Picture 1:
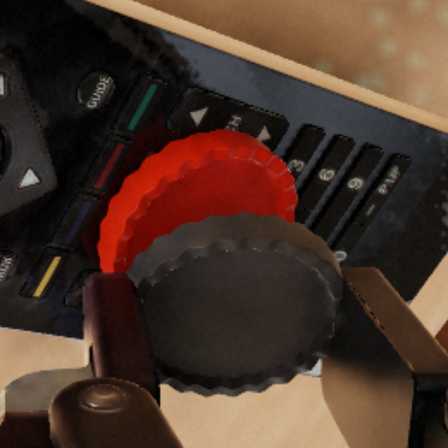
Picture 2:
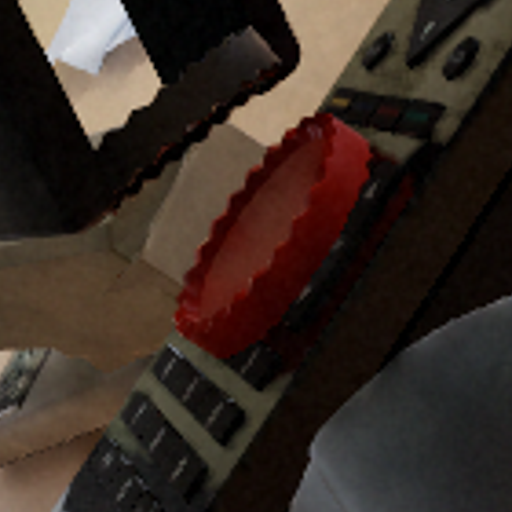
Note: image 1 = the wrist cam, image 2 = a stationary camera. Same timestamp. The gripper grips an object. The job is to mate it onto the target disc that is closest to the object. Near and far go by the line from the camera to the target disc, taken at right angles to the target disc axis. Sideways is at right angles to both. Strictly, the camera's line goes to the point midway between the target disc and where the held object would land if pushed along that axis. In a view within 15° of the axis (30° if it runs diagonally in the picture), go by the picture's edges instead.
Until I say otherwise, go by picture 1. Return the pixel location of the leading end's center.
[227, 293]
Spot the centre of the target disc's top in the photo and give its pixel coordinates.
[208, 239]
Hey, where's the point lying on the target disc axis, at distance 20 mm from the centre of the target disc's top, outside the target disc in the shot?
[280, 316]
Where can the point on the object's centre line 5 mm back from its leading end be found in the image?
[232, 317]
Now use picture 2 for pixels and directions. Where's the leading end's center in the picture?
[181, 152]
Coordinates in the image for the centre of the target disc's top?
[250, 221]
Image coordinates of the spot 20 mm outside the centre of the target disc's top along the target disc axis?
[117, 132]
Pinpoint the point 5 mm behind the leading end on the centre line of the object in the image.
[156, 120]
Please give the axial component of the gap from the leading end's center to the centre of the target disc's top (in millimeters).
11.5 mm
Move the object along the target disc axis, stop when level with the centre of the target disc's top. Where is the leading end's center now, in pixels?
[255, 202]
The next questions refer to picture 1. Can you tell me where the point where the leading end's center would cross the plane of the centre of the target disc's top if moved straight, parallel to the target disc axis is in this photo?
[188, 250]
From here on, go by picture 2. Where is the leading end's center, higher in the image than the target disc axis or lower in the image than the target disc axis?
higher
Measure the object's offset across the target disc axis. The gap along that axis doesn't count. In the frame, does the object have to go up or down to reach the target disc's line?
It has to go down in the frame.
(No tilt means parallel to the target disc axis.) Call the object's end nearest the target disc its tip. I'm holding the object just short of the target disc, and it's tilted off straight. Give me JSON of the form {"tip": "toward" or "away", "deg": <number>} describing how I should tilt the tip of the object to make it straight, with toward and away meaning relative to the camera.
{"tip": "away", "deg": 15.9}
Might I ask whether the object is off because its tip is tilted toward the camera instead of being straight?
Yes
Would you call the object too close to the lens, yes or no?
No
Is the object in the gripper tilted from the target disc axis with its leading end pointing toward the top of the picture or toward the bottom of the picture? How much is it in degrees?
down, 16.6 deg
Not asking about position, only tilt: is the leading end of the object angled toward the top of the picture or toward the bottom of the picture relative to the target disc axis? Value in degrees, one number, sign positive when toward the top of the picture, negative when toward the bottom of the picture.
-16.6
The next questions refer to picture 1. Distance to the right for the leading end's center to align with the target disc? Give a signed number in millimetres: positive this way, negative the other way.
3.5
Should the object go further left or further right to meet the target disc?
right
